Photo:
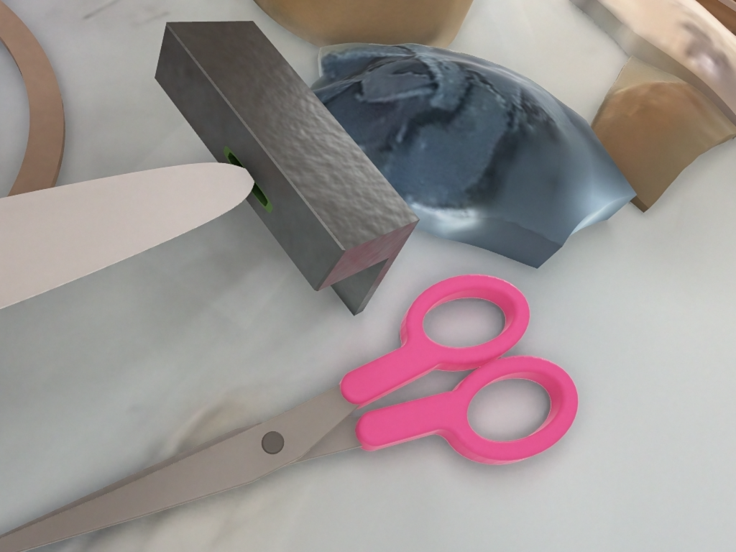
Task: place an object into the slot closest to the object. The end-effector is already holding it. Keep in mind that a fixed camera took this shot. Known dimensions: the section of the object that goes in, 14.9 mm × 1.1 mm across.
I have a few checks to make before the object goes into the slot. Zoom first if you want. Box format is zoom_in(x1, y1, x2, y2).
zoom_in(80, 0, 430, 350)
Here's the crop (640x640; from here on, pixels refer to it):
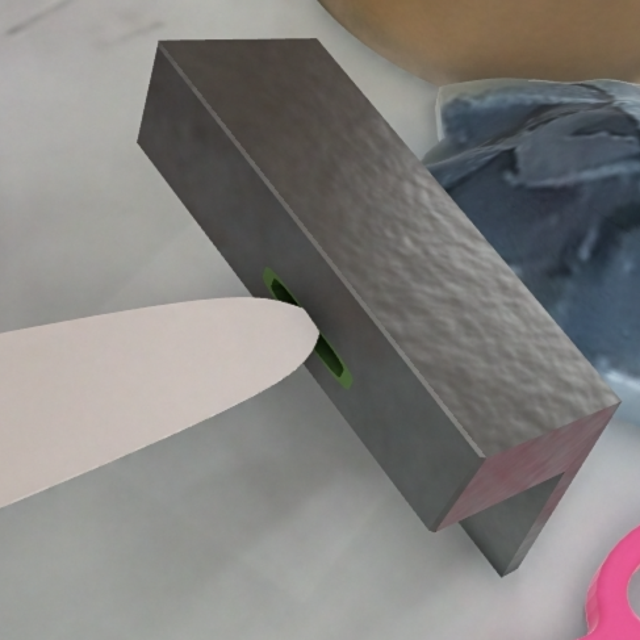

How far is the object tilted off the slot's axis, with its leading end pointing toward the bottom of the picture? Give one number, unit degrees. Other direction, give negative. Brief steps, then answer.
Leading end at (309,322)
30 mm back along its center line: (92,388)
If it were straight, that would be at (83,377)
The difference has a component of 12.2 px toward the bottom of the picture
At about 9.59 px/mm, that's 12.2 / 9.59 = 1.3 mm
Its back end leans asin(1.3 / 30) = 2° that way, so its leading end points toward the top of the picture
Answer: -2

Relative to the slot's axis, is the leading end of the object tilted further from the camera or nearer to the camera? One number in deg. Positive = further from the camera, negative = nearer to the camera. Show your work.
Leading end at (309,322)
30 mm back along its center line: (92,388)
If it were straight, that would be at (83,377)
The difference has a component of 3.9 px nearer to the camera
At about 3.88 px/mm, that's 3.9 / 3.88 = 1.0 mm
Its back end leans asin(1.0 / 30) = 2° that way, so its leading end points further from the camera
Answer: 2

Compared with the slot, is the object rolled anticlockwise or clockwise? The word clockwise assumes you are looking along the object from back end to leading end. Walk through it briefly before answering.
Across its leading end, its midline runs from (296,301) to (323,342)
Matched to the slot, that would run from (295,304) to (325,339)
So it's rolled about 8° clockwise
Answer: clockwise

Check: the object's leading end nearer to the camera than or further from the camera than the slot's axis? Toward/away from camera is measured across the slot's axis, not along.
nearer

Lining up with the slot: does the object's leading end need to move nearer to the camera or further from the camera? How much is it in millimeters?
further, 3.8 mm

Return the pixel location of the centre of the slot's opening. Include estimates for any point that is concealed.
(306,327)

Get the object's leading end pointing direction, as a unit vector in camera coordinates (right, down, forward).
[0.63, -0.36, 0.69]

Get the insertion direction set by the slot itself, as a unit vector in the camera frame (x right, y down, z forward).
[0.66, -0.32, 0.68]

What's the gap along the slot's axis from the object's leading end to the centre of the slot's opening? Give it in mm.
1.9 mm

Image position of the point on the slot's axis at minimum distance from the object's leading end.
(294,330)

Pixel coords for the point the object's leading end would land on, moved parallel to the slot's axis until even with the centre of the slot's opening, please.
(321,319)
